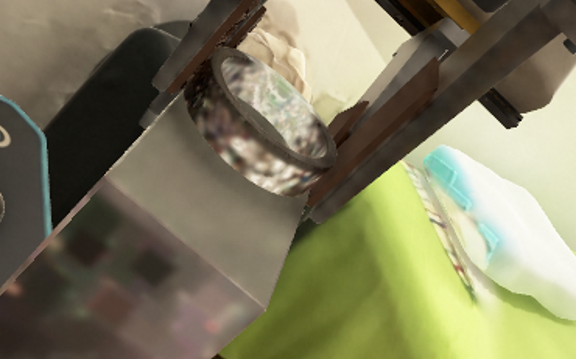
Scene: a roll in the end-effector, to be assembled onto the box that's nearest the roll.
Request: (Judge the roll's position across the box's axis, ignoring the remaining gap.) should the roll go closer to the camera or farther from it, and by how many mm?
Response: closer to the camera, 6 mm

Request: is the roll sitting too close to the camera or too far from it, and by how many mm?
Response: too far from the camera, 6 mm

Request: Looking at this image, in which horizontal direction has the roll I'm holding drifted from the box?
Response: To the left.

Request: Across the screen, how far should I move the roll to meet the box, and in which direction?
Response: 3 mm to the right
